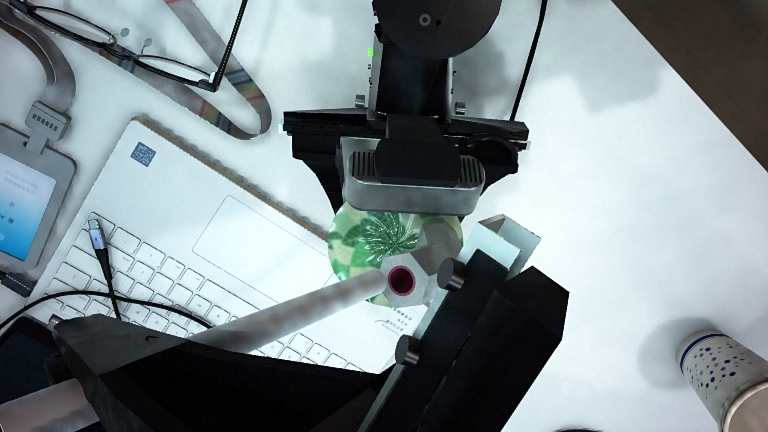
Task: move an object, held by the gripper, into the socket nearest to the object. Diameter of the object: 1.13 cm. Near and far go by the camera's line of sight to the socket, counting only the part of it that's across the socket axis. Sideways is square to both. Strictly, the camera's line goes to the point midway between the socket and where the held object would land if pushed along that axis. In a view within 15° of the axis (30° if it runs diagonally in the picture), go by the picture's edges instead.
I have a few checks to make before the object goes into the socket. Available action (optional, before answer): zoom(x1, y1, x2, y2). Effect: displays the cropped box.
zoom(320, 220, 440, 340)
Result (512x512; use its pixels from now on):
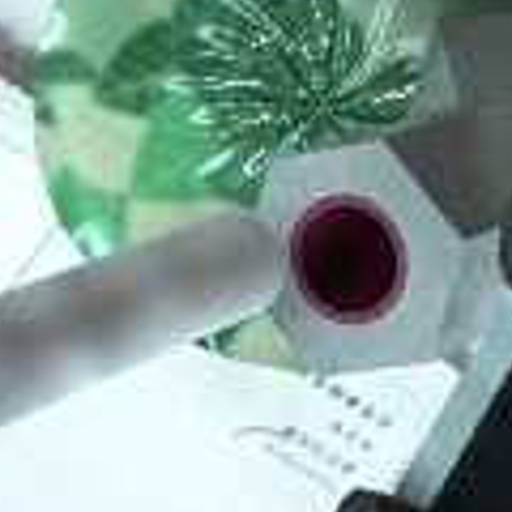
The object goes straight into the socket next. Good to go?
Not yet. Shift the object 4 mm toward the bottom of the picture and 3 mm to the far side. Then guide it straight in.
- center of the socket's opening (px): (347,259)
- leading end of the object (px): (237,263)
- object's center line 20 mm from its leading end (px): (136,304)
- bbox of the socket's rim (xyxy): [300, 206, 396, 313]
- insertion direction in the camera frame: [0.48, -0.07, 0.87]
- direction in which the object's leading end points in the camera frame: [0.49, -0.09, 0.87]
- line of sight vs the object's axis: 33°
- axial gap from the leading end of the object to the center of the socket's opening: 28 mm
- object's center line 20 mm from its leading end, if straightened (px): (137,299)
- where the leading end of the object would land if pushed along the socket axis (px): (355,220)
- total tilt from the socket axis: 1°
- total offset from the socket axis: 5 mm
